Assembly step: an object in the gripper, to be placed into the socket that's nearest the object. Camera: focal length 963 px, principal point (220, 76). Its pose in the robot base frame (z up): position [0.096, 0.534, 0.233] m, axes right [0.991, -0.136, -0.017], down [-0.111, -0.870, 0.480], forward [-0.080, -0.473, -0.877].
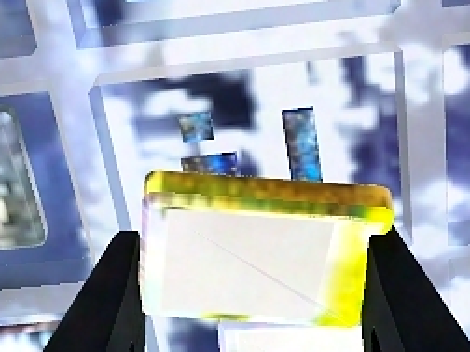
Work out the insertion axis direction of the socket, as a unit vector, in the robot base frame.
[0.00, 0.00, -1.00]
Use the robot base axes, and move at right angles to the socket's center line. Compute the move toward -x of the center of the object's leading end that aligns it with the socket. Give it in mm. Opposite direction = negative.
0.0
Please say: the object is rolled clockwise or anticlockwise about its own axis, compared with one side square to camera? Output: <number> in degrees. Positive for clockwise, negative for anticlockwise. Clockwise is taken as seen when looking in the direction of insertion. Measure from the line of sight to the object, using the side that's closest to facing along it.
7
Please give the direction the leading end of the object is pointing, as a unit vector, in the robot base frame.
[0.03, 0.22, -0.98]
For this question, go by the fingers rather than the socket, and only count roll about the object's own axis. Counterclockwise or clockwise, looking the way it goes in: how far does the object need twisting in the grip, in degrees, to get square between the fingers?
counterclockwise, 7 degrees
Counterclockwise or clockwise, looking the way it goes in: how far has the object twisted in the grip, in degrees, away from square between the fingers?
clockwise, 7 degrees
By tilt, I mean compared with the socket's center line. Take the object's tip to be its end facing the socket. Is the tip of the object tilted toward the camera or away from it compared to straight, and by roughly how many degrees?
Toward the camera, 13°
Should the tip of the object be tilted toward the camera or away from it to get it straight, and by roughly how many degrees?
Away from the camera, 13°
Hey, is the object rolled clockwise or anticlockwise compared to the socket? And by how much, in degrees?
clockwise, 13°
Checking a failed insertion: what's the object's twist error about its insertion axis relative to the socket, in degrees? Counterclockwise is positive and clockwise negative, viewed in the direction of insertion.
-13°
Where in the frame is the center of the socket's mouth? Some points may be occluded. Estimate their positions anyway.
(257, 172)
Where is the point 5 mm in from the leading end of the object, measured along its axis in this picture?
(259, 266)
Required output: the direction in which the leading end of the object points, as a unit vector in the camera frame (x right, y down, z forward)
[0.02, -0.66, 0.75]
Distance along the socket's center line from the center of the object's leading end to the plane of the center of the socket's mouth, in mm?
16.5 mm
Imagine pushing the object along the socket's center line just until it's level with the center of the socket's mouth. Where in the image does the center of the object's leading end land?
(256, 170)
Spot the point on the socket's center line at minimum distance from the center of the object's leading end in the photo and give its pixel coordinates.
(259, 239)
